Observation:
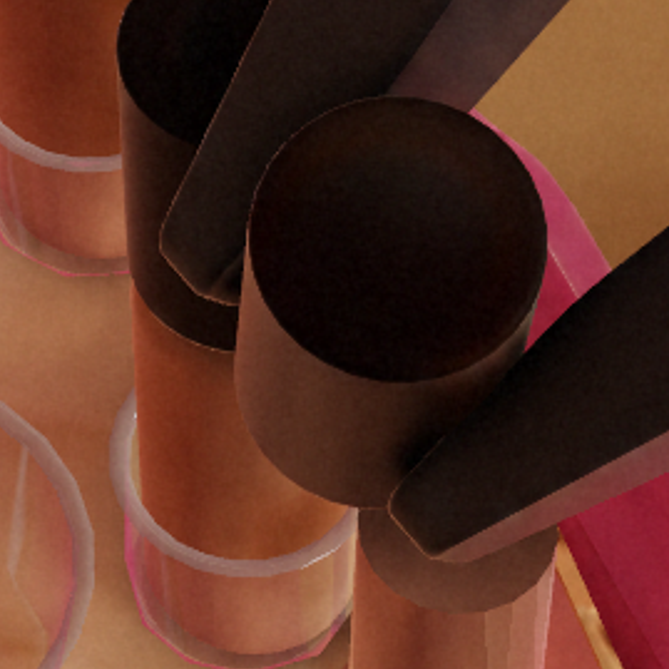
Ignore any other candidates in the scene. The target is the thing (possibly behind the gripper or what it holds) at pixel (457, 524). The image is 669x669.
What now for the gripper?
Tilt the held object's top 15 deg further from the camera, pivoting on its leading end. Move the held object 5.1 mm to the right and 0.9 mm nearer to the camera. Then push it straight on.
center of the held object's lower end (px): (372, 377)
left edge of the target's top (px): (356, 516)
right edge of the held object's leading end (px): (511, 390)
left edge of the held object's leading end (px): (234, 365)
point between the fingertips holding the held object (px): (292, 391)
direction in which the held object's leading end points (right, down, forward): [0.04, 0.38, 0.92]
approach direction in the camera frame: [0.05, 0.61, 0.79]
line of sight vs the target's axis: 30 deg
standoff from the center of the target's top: 13.2 mm
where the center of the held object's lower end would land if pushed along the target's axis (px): (365, 503)
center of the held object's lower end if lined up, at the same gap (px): (467, 399)
